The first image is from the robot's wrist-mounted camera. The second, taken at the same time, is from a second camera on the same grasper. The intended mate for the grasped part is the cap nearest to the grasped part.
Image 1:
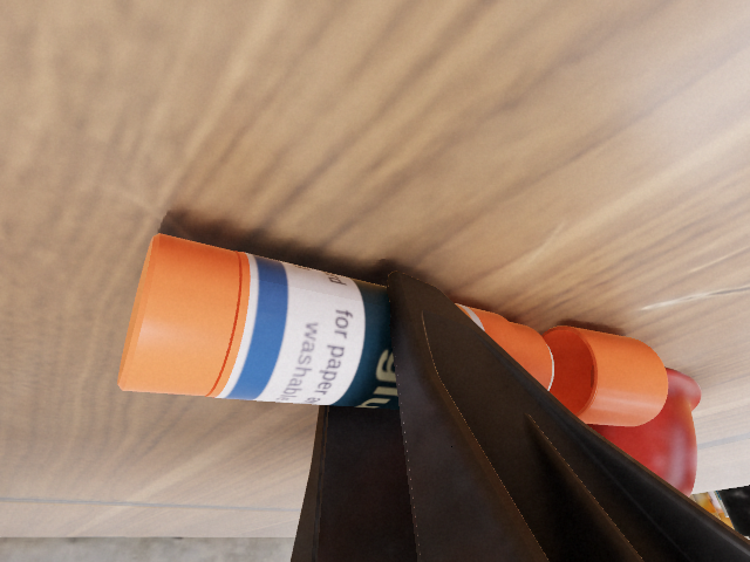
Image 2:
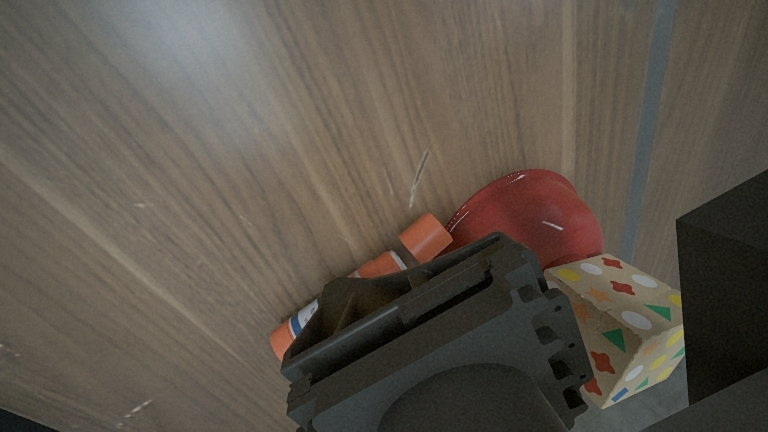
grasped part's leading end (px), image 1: (523, 368)
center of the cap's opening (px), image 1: (558, 372)
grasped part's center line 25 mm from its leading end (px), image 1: (455, 357)
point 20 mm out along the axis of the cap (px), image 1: (499, 364)
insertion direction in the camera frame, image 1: [0.93, 0.17, 0.33]
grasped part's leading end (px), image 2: (401, 261)
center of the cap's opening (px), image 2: (410, 251)
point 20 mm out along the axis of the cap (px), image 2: (388, 270)
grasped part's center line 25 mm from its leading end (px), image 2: (371, 283)
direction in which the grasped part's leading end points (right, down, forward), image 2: [0.81, -0.57, 0.11]
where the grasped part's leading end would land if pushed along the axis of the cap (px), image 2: (412, 252)
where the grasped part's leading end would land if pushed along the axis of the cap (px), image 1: (551, 371)

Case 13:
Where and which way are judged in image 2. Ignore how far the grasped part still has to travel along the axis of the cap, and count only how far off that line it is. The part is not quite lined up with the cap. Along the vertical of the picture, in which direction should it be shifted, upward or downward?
Upward

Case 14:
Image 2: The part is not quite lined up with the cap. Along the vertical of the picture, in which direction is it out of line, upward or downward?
Downward

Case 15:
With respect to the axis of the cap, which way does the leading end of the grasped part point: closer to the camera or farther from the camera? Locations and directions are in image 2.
farther

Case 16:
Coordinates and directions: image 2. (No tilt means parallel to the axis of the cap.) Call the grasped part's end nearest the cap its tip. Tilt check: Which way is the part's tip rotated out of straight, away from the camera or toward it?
The tip is rotated 10° away from the camera.

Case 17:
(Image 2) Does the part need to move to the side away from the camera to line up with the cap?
No

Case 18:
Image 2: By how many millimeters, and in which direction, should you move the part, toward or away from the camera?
2 mm toward the camera

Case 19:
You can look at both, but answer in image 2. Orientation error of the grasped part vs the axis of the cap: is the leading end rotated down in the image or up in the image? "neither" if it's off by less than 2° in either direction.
down
